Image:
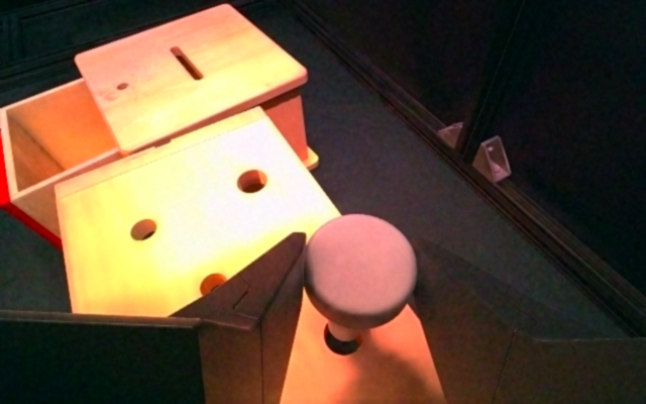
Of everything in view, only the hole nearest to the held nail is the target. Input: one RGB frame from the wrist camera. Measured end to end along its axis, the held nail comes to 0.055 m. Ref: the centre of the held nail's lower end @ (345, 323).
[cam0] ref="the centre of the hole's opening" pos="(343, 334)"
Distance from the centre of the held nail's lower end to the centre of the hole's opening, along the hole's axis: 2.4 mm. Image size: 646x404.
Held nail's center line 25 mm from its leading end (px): (351, 300)
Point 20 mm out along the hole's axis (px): (343, 317)
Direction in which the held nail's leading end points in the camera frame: [-0.03, 0.60, 0.80]
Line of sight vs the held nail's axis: 19 deg
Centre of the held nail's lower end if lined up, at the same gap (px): (343, 332)
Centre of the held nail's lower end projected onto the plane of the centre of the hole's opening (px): (345, 325)
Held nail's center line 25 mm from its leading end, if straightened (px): (345, 300)

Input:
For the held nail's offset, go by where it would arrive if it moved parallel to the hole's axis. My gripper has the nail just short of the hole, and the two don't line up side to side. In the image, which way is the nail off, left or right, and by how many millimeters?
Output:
Right, 0.7 mm

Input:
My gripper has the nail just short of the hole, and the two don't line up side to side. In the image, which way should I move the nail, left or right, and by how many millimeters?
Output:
Left, 0.7 mm

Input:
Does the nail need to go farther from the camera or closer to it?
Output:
Closer to the camera, by 3.5 mm.

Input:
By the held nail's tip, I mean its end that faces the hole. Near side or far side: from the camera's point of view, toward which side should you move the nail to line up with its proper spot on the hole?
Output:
Near side

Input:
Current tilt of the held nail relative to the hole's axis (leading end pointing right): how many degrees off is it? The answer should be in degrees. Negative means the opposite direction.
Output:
-4

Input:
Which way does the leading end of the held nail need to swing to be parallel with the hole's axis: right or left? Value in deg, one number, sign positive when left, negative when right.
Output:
-4
